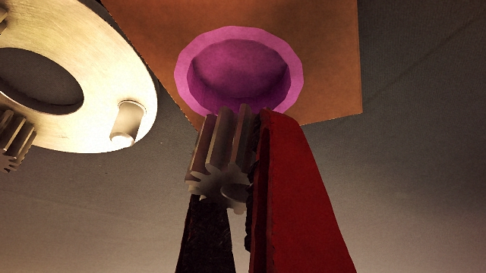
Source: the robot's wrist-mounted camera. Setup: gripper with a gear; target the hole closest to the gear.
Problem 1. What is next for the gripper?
Swing the gear's rear end 7° to the right and 2° toward the viewer, pivoting on its leading end. Shift the gear 5.5 mm to the left and 7.4 mm toward the viewer. Then guide it straight in.
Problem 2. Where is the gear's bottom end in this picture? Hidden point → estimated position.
(250, 137)
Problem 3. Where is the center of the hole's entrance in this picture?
(238, 84)
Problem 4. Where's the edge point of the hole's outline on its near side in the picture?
(238, 38)
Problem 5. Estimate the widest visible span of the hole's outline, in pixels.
105
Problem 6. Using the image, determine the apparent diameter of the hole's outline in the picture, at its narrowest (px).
79
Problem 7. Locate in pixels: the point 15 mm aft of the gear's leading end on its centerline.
(245, 169)
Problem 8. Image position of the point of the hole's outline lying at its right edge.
(290, 85)
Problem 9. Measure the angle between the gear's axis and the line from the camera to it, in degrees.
54
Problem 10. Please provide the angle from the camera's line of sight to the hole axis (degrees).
42
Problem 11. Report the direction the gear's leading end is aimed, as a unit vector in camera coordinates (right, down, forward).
[0.15, -0.80, 0.58]
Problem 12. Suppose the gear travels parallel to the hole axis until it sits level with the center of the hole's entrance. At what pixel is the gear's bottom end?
(250, 96)
